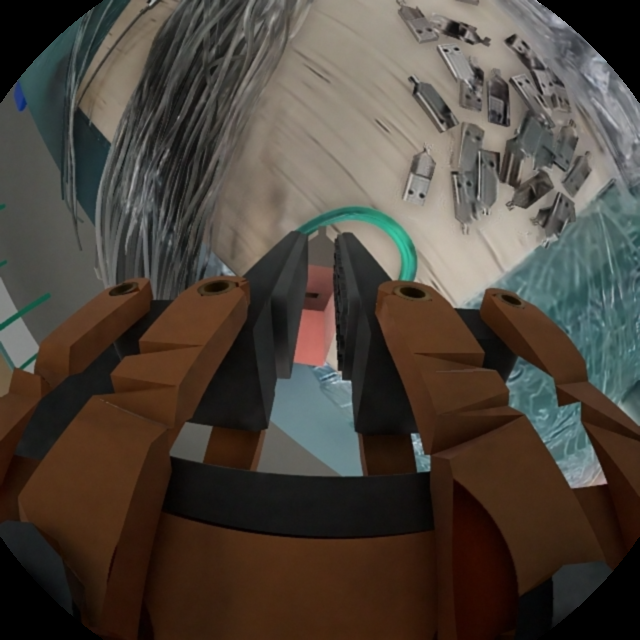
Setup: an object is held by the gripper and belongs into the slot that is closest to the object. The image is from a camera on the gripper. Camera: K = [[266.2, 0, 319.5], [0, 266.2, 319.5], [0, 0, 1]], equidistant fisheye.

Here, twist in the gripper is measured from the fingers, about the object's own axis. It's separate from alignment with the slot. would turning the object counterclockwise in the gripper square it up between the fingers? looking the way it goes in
yes
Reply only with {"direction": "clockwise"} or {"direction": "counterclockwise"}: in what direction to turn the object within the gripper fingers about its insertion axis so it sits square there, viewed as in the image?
{"direction": "counterclockwise"}
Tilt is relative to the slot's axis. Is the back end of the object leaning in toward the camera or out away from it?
toward
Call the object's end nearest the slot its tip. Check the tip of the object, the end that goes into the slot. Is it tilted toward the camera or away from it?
Away from it
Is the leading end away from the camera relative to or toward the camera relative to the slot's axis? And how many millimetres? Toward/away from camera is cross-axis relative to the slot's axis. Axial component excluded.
away, 0.6 mm
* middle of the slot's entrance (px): (303, 294)
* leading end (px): (320, 268)
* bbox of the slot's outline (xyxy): [287, 291, 319, 298]
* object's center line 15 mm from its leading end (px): (321, 236)
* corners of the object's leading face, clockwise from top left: (307, 264), (335, 268), (334, 273), (305, 269)
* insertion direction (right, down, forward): [-0.01, 0.87, 0.49]
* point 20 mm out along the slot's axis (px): (302, 249)
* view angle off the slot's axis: 65.9°
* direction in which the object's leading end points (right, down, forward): [-0.02, 0.70, 0.71]
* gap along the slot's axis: 11.5 mm
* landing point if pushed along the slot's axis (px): (320, 293)
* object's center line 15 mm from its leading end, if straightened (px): (320, 233)
